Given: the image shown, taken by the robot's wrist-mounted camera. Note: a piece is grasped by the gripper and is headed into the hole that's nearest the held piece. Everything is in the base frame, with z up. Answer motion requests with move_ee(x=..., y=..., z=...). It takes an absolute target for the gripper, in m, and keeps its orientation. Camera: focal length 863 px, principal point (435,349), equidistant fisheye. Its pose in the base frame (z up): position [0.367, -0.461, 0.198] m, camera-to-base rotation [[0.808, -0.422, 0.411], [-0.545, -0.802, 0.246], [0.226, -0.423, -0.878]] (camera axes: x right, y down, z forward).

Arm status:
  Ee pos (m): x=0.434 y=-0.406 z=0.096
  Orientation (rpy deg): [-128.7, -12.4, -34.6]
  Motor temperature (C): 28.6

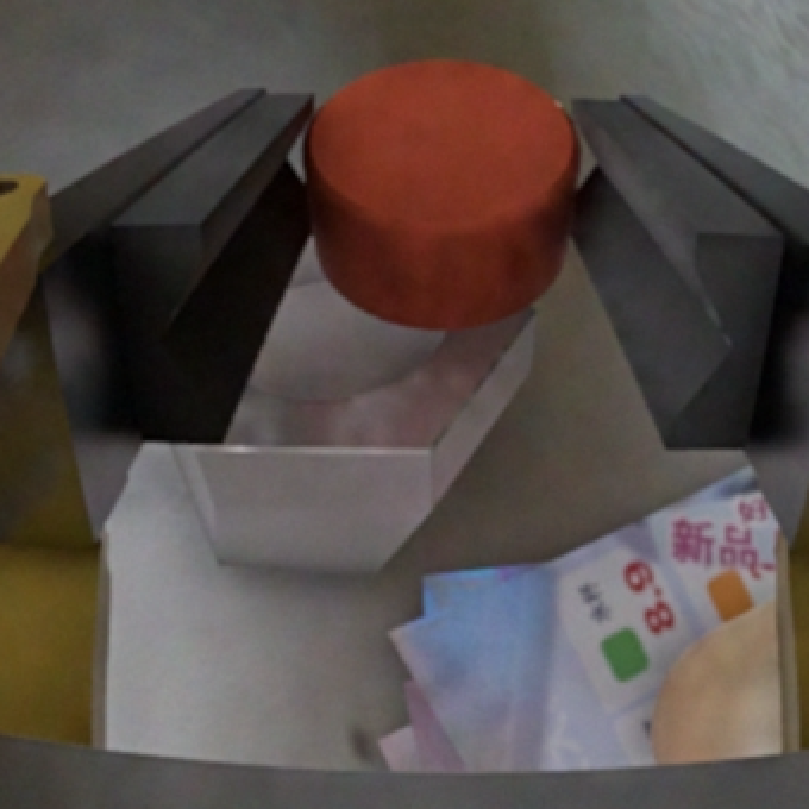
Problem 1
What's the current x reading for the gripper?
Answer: 0.434 m
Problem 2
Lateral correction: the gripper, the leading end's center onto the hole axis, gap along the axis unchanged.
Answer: move_ee(x=0.421, y=-0.392, z=0.090)
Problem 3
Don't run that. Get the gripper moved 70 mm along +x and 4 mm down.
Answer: move_ee(x=0.504, y=-0.406, z=0.092)
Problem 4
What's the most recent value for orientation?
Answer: [-128.7, -12.4, -34.6]
